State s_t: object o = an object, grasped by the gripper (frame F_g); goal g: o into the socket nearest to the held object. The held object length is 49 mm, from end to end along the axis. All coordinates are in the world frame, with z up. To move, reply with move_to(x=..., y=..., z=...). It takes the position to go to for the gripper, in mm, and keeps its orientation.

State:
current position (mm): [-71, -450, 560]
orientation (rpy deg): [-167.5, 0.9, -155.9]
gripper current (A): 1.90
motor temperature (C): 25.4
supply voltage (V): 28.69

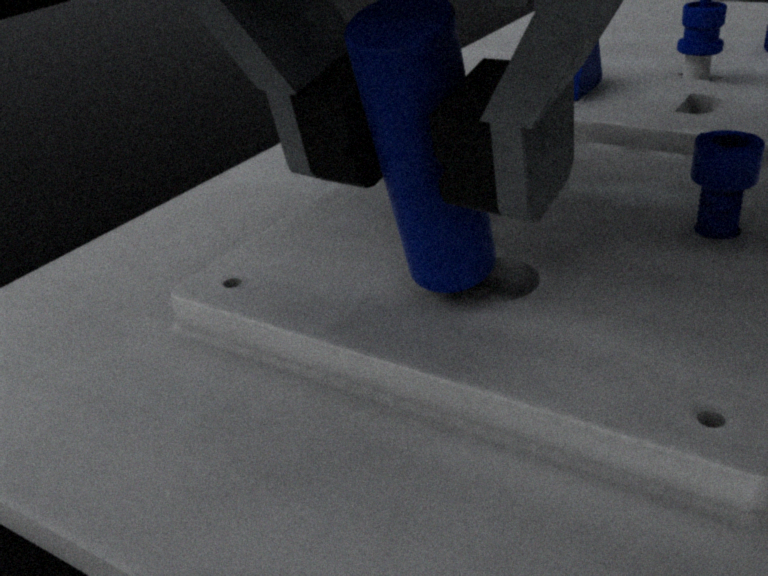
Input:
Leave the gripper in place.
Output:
move_to(x=-71, y=-450, z=560)
